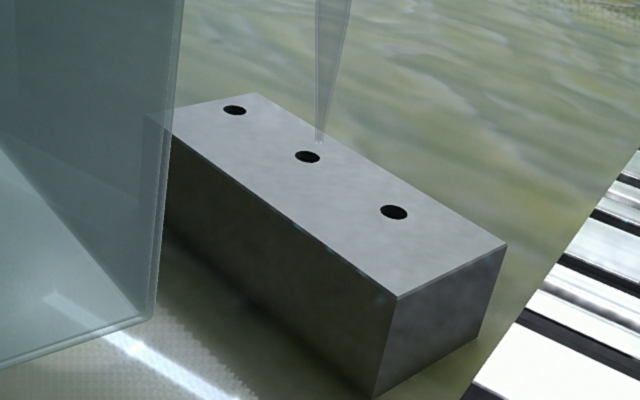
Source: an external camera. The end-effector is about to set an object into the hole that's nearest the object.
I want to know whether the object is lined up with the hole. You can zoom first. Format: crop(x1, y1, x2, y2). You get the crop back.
crop(240, 30, 400, 190)
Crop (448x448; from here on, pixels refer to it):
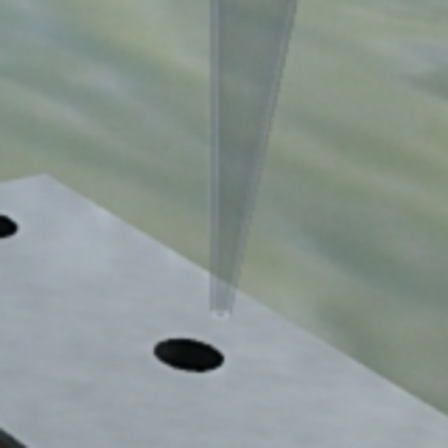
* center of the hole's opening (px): (188, 354)
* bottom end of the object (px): (220, 314)
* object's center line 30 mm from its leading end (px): (250, 24)
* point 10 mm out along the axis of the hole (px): (204, 264)
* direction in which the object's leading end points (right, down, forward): [-0.09, 0.81, 0.58]
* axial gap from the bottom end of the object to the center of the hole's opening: 7.9 mm
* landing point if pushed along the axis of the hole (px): (207, 387)
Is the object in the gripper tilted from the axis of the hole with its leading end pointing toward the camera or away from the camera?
away
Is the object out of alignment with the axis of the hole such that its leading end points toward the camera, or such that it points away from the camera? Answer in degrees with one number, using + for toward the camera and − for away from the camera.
-6
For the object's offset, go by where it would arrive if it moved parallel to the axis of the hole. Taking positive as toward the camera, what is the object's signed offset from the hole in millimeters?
+6.2 mm
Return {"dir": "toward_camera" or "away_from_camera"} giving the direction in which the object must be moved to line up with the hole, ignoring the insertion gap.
{"dir": "away_from_camera"}
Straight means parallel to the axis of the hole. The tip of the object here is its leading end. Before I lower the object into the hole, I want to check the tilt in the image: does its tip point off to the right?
Yes
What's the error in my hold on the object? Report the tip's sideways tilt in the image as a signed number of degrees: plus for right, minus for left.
3°
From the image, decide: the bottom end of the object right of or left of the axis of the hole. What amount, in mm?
right, 2.4 mm
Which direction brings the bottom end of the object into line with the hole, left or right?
left
